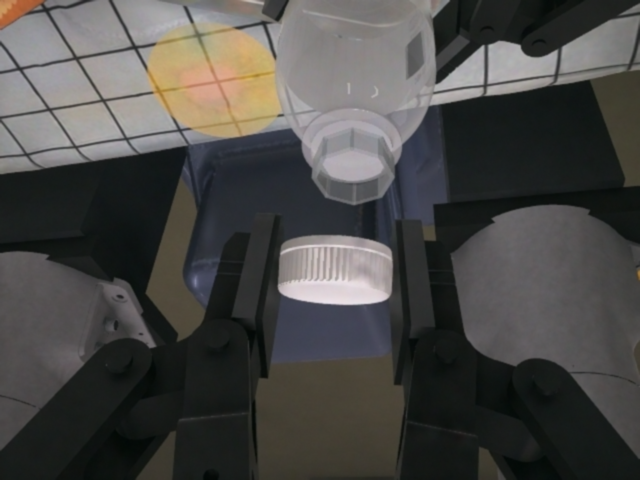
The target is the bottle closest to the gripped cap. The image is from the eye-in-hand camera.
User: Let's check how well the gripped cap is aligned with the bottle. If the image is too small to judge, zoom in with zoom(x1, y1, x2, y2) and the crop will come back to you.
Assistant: zoom(190, 110, 420, 340)
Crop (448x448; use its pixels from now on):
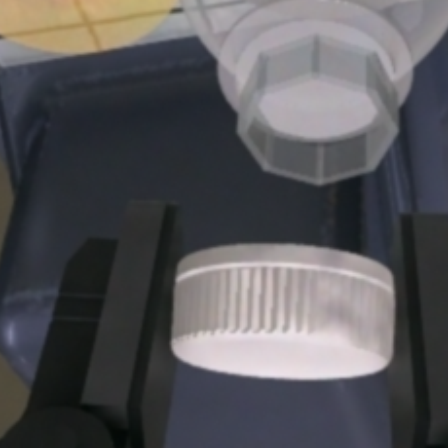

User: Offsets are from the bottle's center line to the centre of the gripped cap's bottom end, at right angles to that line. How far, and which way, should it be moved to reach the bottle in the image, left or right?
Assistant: 3.7 mm right

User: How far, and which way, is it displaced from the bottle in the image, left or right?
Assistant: 3.7 mm left

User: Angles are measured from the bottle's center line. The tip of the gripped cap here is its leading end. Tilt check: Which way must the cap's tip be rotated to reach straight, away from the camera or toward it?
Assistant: The tip must be rotated 22° away from the camera.

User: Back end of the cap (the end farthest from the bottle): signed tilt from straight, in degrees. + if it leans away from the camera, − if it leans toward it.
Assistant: 22°

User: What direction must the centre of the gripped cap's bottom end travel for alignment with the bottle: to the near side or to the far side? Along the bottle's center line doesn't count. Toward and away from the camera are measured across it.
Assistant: Far side

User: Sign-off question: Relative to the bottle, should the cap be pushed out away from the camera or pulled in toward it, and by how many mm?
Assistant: Out away from the camera, 1.8 mm

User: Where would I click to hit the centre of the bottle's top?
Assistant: [317, 131]

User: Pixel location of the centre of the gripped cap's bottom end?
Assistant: [284, 273]

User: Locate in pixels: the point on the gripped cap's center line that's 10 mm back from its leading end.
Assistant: [281, 346]

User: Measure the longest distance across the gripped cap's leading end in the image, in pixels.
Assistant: 217

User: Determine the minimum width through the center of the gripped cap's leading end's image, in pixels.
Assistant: 56

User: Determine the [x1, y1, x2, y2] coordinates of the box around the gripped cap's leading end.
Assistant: [176, 242, 393, 299]

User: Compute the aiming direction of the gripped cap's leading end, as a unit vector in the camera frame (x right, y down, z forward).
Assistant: [0.06, -0.96, 0.27]

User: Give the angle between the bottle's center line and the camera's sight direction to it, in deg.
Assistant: 46

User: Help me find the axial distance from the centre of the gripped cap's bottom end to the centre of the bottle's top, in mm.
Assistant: 28.7

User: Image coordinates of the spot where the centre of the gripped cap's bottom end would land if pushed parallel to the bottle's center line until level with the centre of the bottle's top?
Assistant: [294, 121]
